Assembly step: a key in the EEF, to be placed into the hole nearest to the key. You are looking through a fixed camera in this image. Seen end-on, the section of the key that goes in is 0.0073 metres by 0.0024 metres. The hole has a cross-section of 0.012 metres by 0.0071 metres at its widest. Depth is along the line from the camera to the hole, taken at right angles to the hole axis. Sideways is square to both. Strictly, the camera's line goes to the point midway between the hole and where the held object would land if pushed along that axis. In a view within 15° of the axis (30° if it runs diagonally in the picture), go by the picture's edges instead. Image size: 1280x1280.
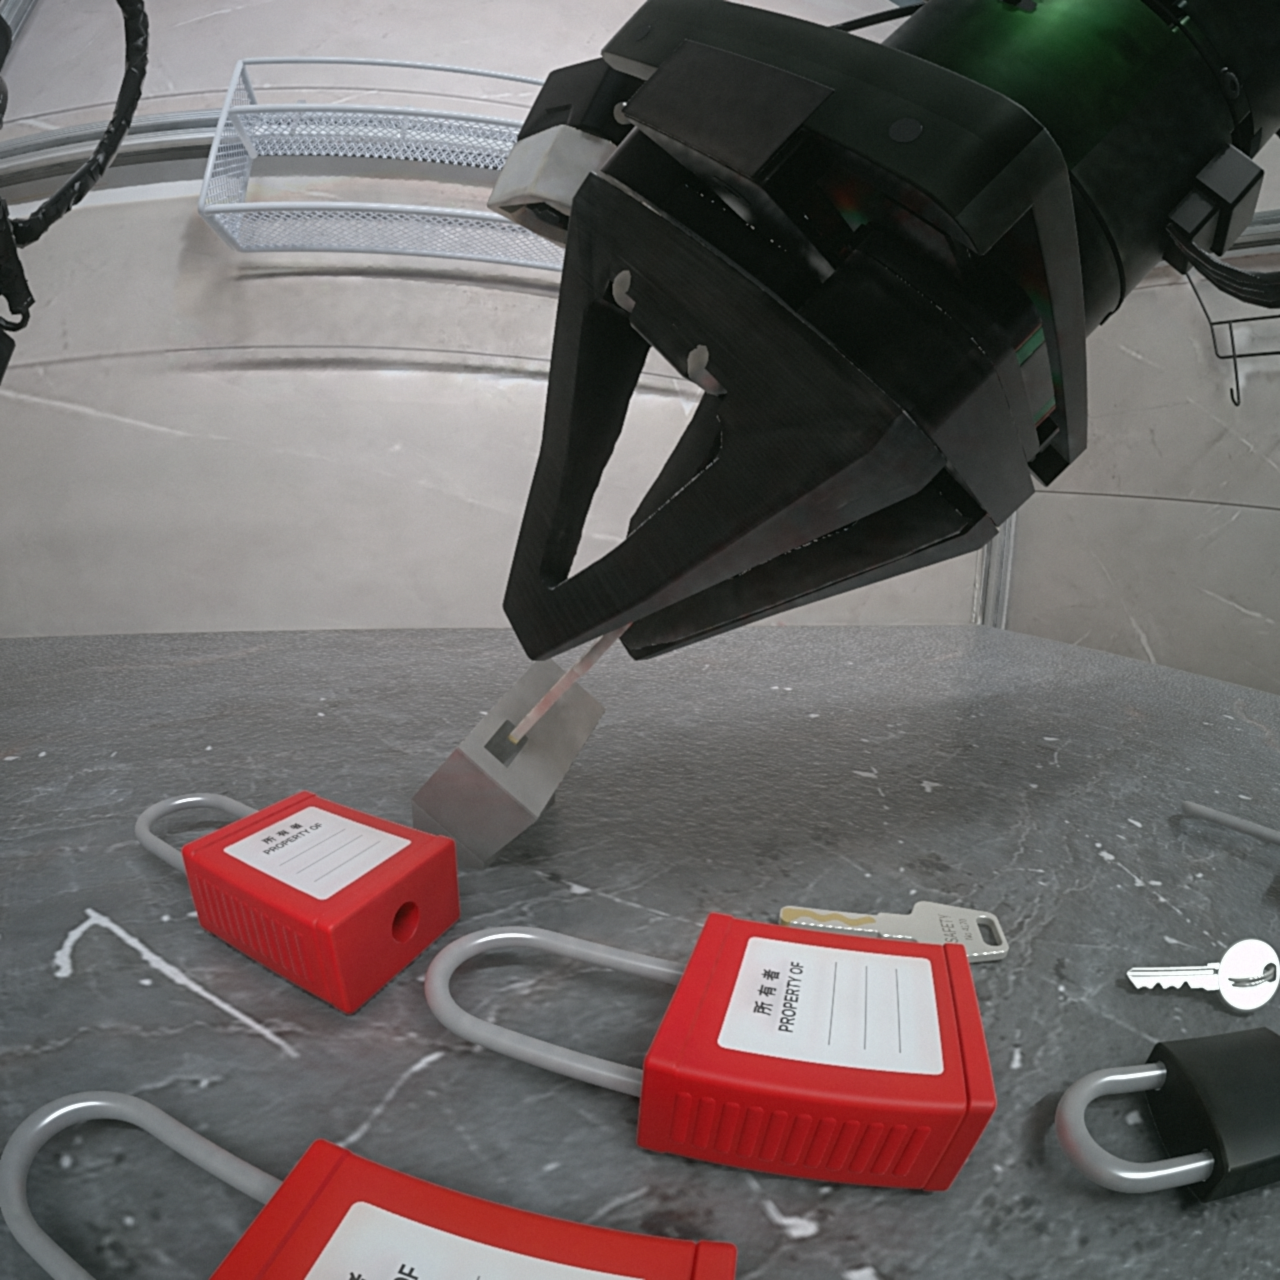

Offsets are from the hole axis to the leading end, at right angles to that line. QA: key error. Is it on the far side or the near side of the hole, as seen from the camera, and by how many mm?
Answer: Far side, 1.9 mm

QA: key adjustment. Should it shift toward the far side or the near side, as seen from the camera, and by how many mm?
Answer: Near side, 1.9 mm

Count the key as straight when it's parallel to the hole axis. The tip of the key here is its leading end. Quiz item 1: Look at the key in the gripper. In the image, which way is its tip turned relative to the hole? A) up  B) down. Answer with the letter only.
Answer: B

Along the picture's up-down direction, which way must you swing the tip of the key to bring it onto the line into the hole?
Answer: Upward

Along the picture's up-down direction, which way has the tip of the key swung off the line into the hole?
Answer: Downward

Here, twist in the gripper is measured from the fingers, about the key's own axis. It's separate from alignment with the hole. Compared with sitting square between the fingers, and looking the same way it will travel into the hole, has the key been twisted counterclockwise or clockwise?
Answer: counterclockwise
